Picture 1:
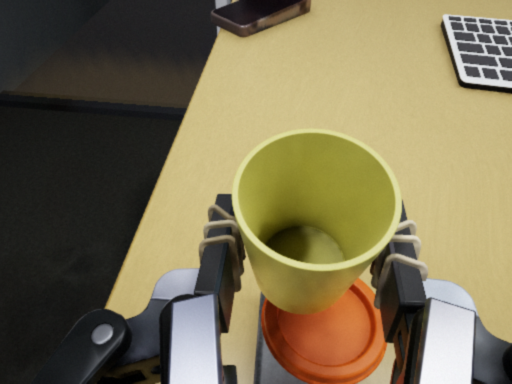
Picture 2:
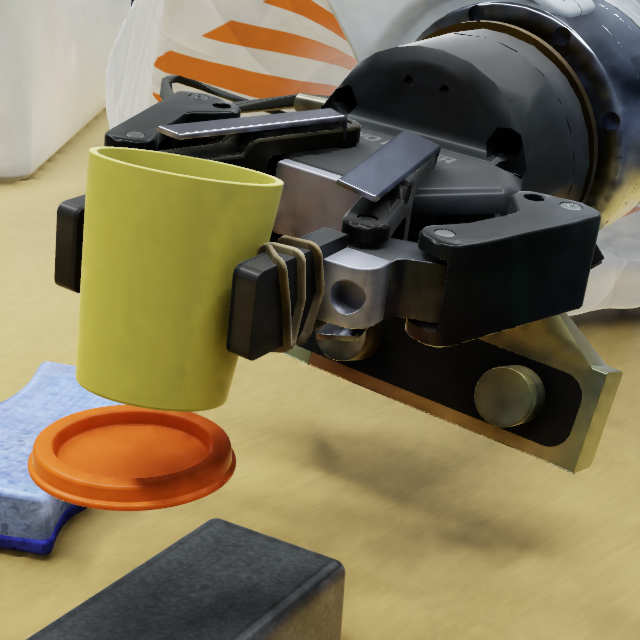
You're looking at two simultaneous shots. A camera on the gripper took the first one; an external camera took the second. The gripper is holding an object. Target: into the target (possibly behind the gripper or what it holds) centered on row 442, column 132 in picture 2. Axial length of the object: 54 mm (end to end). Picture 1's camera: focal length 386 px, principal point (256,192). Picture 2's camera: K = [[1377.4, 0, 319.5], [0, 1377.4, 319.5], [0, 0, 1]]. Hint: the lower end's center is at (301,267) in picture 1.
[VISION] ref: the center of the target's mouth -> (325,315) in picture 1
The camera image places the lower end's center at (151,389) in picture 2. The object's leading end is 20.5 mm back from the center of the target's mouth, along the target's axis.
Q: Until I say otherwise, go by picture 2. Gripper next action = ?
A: Tilt the object's top 8° left and 8° closer to the camera, pivoting on its lower end. Shift the object 4.5 mm left and 14.0 mm farther from the camera. Then slide it straight in.
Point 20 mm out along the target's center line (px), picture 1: (334,289)
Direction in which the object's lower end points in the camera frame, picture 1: [0.03, 0.55, 0.84]
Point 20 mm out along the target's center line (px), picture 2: (133,368)
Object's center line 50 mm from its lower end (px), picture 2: (184,181)
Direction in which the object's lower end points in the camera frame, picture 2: [-0.18, 0.96, 0.19]
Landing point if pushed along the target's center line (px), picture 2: (150,467)
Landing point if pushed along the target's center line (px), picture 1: (296,294)
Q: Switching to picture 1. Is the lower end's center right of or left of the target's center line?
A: Left
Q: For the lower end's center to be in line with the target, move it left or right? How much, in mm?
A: Right, 13.8 mm
